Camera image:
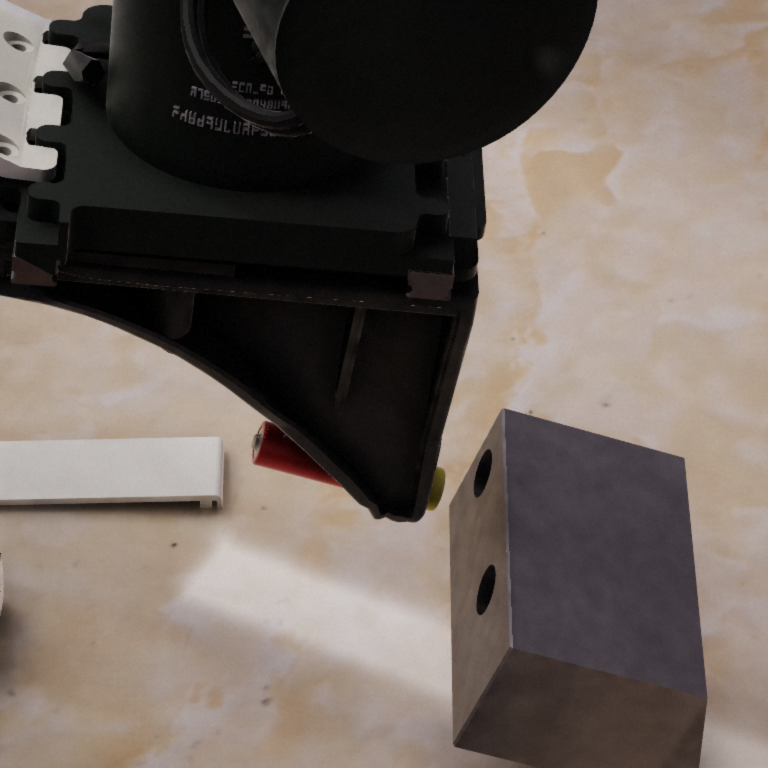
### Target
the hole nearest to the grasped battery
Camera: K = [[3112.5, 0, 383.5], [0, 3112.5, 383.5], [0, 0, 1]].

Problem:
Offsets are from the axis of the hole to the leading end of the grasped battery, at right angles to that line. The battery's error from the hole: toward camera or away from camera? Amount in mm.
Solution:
Toward camera, 3.3 mm.
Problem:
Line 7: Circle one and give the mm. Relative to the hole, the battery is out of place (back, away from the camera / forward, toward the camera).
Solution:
Forward, toward the camera, 3.3 mm
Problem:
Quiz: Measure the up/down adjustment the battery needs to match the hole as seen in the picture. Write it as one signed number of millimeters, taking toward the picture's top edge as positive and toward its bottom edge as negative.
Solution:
+6.3 mm
